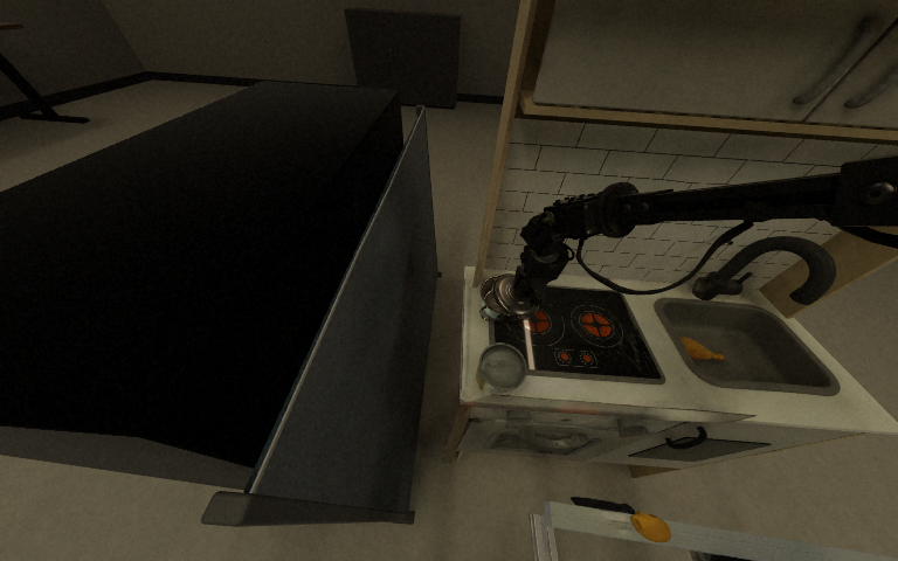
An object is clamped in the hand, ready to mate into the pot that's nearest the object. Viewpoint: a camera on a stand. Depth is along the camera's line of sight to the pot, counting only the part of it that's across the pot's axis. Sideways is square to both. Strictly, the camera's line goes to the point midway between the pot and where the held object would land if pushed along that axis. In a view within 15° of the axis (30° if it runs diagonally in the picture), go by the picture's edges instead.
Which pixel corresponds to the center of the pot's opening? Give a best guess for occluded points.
(507, 294)
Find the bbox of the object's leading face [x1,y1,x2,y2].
[491, 274, 539, 319]
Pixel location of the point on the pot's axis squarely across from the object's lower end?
(509, 287)
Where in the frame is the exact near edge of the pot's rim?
(500, 313)
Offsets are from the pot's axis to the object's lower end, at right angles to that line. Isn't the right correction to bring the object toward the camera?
No
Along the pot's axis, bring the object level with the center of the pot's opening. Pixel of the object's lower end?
(513, 301)
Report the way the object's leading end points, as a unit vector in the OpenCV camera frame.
[-0.25, 0.55, 0.79]
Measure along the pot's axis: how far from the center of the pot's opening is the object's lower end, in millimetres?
Hard to tell at this size: roughly 0 to 50 mm. A closer look would settle it.
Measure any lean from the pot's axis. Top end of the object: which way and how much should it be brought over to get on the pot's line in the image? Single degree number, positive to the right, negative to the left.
-14°
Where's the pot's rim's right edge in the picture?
(532, 302)
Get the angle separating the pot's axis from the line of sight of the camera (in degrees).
42°
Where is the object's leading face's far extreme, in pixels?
(522, 277)
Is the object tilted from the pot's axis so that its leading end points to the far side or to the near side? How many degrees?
Far side, 2°
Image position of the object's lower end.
(516, 295)
